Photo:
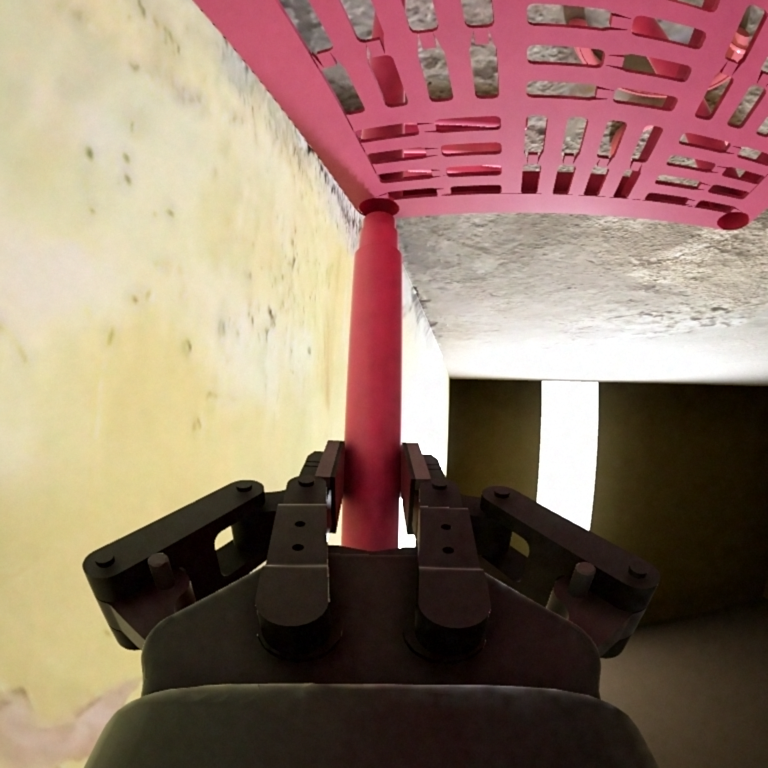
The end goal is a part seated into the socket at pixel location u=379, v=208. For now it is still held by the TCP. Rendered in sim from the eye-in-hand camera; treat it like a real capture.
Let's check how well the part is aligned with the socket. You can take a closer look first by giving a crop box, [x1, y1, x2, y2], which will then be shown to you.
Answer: [300, 180, 460, 340]
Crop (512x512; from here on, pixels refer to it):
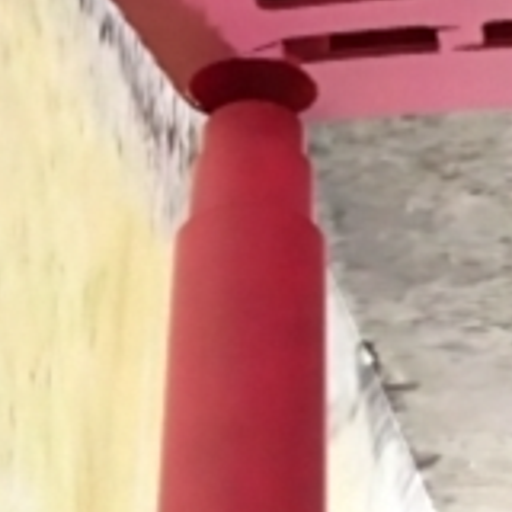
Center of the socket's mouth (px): (253, 89)
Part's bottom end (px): (253, 135)
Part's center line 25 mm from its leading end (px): (250, 250)
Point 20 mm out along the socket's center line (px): (248, 196)
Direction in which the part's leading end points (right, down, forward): [0.02, -0.96, 0.29]
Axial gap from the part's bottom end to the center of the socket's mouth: 2.8 mm
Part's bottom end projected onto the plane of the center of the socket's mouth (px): (254, 121)
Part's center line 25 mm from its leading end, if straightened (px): (247, 267)

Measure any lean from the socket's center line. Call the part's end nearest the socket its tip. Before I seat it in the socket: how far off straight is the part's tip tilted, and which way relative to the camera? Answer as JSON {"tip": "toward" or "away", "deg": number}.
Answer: {"tip": "away", "deg": 13}

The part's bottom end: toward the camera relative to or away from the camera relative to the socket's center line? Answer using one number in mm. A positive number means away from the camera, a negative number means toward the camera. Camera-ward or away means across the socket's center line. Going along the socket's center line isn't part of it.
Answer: +11.0
